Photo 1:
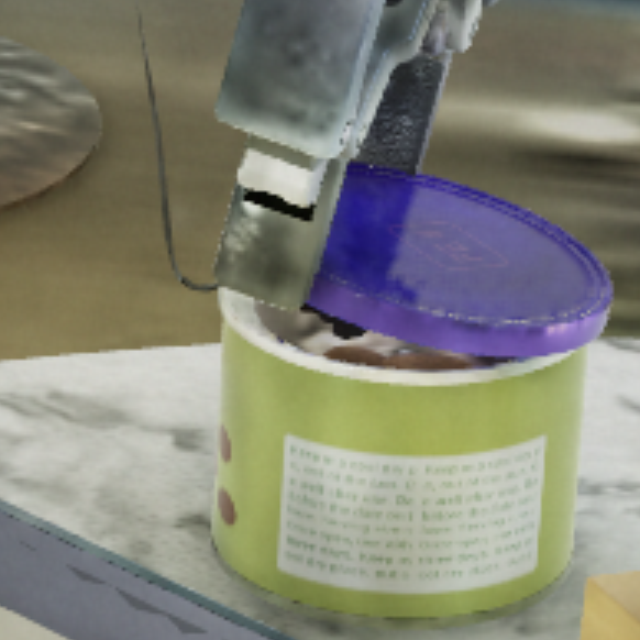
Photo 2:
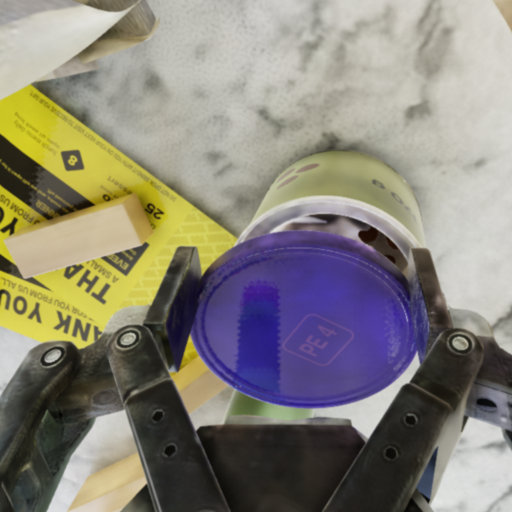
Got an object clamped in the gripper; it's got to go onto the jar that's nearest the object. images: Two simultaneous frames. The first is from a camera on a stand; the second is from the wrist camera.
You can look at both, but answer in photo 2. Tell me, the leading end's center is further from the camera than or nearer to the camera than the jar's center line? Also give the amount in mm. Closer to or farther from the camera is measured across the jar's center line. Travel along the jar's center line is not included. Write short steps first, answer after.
Photo 2: leading end at [305, 320], jar at [327, 297]
Photo 1: leading end at [418, 271], jar at [408, 293]
Let g be the gap along the axis, d the offset away from photo 2's camera, and s the offset to the right in photo 2
s ≈ -6.8 mm
In photo 2 it looks 9.6 mm out along the axis: 0.57 g + 0.82 d + 0.02 s = 9.6
In photo 1 it looks 5.0 mm out along the axis: 0.91 g - 0.17 d + 0.37 s = 5.0
Solving: g = 9.3 mm, d = 5.4 mm
=> Further, 5.4 mm

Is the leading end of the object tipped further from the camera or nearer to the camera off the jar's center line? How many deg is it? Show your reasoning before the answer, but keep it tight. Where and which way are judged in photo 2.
Leading end at [305, 320]
10 mm back along its center line: [303, 341]
If it were straight, that would be at [301, 337]
The difference has a component of 3.7 px further from the camera
At about 2.26 px/mm, that's 3.7 / 2.26 = 1.6 mm
Its rear end leans asin(1.6 / 10) = 9° that way, so its leading end points nearer to the camera
=> Nearer, 9°

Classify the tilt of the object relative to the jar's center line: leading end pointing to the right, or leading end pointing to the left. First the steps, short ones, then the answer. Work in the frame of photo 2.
Leading end at [305, 320]
10 mm back along its center line: [303, 341]
If it were straight, that would be at [301, 337]
The difference has a component of 3.3 px to the right
At about 2.74 px/mm, that's 3.3 / 2.74 = 1.2 mm
Its rear end leans asin(1.2 / 10) = 7° that way, so its leading end points to the left
=> Left

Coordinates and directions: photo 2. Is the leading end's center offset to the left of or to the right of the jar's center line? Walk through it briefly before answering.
Leading end at [305, 320], jar at [327, 297]
Gap along the axis ≈ 9.2 mm
Pushed straight on, it lands at [308, 305]
Its miss has a component of 17.1 px to the left
Scale that way ≈ 2.5 px/mm
Offset = 17.1 / 2.5 = 6.8 mm
=> Left
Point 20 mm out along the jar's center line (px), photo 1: [413, 211]
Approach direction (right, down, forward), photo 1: [-0.05, 0.91, 0.41]
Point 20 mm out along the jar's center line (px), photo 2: [321, 330]
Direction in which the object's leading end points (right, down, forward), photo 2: [0.04, -0.46, 0.89]
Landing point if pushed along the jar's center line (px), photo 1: [416, 309]

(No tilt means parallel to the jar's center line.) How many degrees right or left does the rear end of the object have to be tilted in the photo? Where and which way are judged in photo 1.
12° left.
